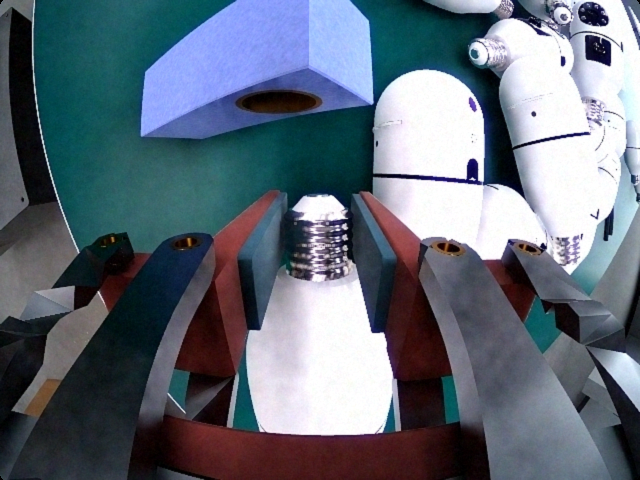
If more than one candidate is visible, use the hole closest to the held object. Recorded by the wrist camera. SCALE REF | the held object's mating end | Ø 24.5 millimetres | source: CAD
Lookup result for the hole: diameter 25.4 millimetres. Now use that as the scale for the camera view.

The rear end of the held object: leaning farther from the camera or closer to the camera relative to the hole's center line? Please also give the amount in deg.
2° farther
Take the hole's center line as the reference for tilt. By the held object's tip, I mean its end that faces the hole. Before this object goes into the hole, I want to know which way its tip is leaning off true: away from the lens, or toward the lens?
Toward the lens
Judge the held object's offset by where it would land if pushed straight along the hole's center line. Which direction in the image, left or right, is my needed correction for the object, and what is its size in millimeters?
Left, 13.3 mm
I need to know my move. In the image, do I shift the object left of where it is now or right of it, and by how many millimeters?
Left of it, 13.3 mm
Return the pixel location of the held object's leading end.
(318, 194)
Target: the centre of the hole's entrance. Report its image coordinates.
(278, 103)
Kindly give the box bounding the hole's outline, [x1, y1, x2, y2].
[241, 91, 316, 112]
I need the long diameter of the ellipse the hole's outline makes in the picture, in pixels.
74
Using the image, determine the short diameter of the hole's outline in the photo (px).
20
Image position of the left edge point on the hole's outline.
(242, 105)
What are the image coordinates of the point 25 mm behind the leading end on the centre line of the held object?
(319, 262)
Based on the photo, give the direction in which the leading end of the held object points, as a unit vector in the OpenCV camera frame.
[-0.01, -0.97, -0.24]
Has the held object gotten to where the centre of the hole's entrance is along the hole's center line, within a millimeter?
no
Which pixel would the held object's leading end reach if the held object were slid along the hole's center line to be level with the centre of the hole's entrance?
(317, 104)
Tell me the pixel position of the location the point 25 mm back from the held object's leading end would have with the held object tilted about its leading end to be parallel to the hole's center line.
(318, 263)
